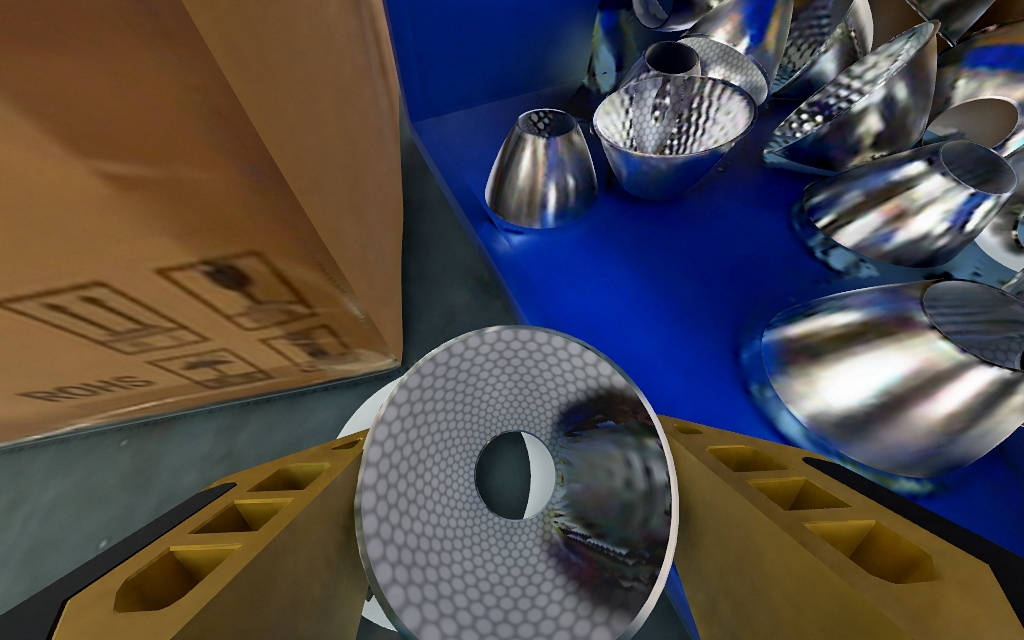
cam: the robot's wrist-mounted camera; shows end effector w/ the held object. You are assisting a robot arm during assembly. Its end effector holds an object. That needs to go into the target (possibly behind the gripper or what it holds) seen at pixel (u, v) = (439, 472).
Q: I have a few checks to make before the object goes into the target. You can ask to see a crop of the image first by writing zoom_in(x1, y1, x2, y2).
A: zoom_in(270, 70, 840, 640)
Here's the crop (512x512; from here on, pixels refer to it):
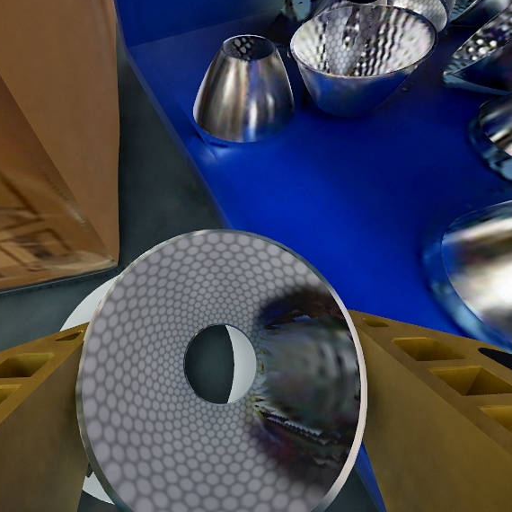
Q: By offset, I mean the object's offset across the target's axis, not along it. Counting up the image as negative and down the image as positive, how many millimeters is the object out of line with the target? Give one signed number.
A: +0.8 mm
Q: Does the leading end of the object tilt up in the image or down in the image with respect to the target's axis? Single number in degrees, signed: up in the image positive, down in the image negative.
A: +5
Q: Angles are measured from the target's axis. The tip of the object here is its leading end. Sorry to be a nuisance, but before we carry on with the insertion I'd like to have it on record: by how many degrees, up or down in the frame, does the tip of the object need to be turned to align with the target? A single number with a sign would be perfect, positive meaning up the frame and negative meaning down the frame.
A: -5°
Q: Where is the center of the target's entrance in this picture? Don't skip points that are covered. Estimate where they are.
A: [151, 361]
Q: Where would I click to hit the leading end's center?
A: [220, 362]
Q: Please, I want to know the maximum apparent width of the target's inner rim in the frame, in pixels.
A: 199
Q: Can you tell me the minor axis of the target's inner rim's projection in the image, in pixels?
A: 168
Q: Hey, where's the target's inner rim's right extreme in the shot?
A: [238, 361]
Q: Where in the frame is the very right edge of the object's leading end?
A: [261, 361]
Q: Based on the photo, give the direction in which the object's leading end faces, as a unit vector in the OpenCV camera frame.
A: [0.01, 0.47, 0.88]
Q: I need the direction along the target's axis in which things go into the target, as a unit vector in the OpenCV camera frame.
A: [0.00, 0.54, 0.84]
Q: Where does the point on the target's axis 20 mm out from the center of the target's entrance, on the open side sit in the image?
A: [140, 354]
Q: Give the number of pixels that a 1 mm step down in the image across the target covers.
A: 2.6
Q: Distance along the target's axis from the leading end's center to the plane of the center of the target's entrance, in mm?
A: Unclear when looking along the axis: about 0 to 10 mm. A look from the side would settle it.
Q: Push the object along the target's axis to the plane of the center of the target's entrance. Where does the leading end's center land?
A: [220, 363]
